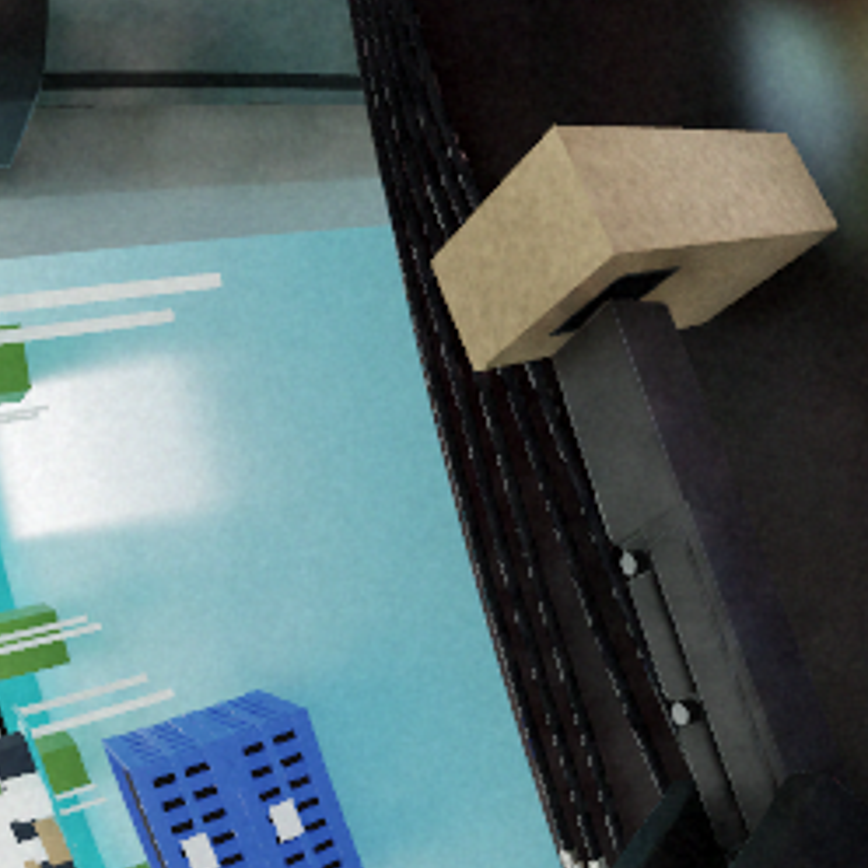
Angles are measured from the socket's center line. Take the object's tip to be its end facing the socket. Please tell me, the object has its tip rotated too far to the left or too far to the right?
Too far to the right.
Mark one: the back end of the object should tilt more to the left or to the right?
right
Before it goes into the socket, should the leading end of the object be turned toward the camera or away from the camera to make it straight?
toward
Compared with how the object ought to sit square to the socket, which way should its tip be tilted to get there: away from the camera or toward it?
Toward it
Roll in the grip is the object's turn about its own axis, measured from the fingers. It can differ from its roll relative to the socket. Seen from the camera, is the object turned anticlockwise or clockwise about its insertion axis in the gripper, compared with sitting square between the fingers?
Clockwise
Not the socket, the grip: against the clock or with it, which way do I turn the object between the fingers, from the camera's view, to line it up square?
against
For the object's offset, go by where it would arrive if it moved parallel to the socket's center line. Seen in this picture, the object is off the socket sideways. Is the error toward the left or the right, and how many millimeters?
Toward the left, 2.6 mm
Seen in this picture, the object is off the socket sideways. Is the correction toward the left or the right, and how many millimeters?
Toward the right, 2.6 mm
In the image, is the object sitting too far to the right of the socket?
No
